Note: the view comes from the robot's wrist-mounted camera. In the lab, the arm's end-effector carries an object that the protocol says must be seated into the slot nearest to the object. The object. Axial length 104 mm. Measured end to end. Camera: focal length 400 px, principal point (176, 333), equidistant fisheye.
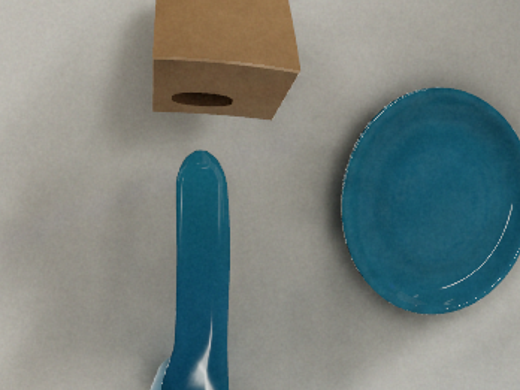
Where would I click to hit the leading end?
(201, 151)
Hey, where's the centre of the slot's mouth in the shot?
(202, 99)
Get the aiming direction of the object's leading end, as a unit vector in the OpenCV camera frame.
[0.00, -1.00, -0.10]
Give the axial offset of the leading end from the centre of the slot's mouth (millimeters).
12.6
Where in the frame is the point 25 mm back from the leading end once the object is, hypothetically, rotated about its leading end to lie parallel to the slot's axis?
(201, 255)
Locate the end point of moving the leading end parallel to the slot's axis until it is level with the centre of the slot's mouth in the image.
(200, 106)
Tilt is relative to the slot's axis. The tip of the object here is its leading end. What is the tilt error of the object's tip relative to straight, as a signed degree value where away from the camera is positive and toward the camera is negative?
-5°
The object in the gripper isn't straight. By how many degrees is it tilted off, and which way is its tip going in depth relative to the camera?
5°, tip toward the camera
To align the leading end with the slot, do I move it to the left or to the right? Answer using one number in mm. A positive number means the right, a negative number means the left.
0.4
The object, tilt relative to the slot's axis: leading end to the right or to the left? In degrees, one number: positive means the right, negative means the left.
0
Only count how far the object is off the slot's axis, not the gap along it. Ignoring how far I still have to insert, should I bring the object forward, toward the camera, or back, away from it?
I should bring it forward.
